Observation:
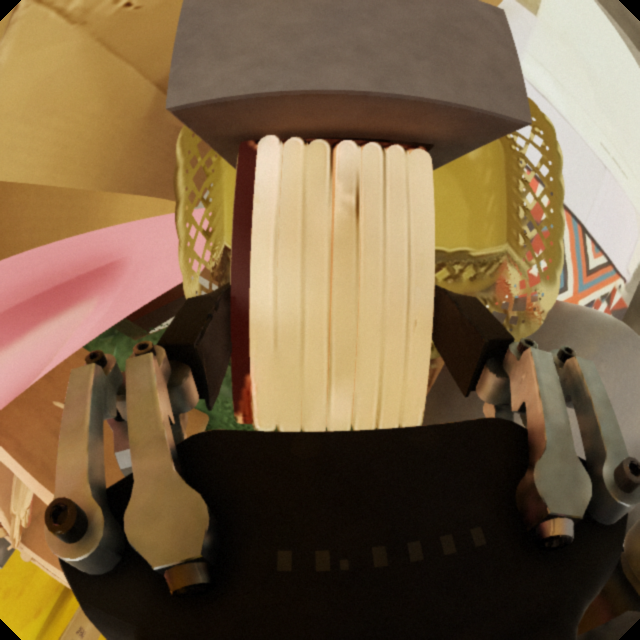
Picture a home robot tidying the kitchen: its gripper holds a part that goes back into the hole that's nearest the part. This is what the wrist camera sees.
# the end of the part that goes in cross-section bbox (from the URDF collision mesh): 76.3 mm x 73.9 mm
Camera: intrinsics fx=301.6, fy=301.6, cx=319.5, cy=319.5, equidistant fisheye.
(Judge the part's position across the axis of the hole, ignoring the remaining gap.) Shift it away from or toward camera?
Away
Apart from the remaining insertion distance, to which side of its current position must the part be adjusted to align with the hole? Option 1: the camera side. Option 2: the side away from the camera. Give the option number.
2
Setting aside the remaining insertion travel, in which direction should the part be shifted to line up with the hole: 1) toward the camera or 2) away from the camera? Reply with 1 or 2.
2
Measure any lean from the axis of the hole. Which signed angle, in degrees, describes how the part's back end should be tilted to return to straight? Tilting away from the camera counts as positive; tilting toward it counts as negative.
+9°
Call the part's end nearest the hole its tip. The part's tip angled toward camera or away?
away
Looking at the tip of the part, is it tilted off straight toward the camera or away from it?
Away
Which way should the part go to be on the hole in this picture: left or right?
right
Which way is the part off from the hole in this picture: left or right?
left
